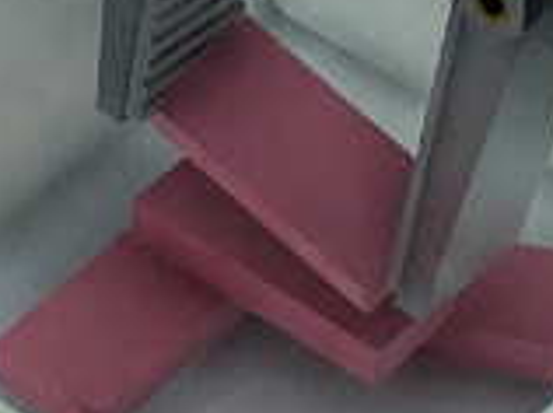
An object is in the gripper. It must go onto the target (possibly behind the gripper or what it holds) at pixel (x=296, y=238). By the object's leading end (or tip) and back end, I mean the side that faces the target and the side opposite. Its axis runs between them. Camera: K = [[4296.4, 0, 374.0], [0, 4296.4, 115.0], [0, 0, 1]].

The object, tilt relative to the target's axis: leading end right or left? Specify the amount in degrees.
9 degrees right

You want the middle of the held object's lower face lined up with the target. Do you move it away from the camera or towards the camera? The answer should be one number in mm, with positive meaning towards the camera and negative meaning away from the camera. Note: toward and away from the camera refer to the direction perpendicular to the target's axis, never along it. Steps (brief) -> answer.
Leading end at x=307, y=175, target at x=296, y=238
Gap along the axis ≈ 13.2 mm
Pushed straight on, it lands at x=298, y=240
Its miss has a component of 1.1 px towards the camera
Scale that way ≈ 4.86 px/mm
Offset = 1.1 / 4.86 = 0.2 mm
=> -0.2

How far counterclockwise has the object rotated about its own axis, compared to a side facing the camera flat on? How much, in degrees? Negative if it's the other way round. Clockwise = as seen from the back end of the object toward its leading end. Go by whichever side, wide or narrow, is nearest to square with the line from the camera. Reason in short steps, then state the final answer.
Across its leading end, its midline runs from x=256, y=218 to x=358, y=131
Square to the camera, that would run from x=238, y=187 to x=376, y=163
So it's rolled about 35° counterclockwise
=> 35

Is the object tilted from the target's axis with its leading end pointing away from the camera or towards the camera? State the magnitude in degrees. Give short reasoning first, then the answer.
Leading end at x=307, y=175
10 mm back along its center line: x=301, y=138
If it were straight, that would be at x=315, y=124
The difference has a component of 13.3 px towards the camera
At about 4.86 px/mm, that's 13.3 / 4.86 = 2.7 mm
Its back end leans asin(2.7 / 10) = 16° that way, so its leading end points away from the camera
=> 16 degrees away

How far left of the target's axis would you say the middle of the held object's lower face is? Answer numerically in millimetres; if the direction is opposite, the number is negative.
-0.4

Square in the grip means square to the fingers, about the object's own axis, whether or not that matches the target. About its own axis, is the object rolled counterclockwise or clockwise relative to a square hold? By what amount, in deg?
8 degrees clockwise

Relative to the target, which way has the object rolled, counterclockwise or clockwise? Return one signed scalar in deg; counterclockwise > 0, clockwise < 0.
-9

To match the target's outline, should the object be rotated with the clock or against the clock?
against
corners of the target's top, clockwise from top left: x=129, y=198, x=216, y=127, x=463, y=278, x=379, y=354
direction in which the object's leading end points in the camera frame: [0.08, 0.52, 0.85]
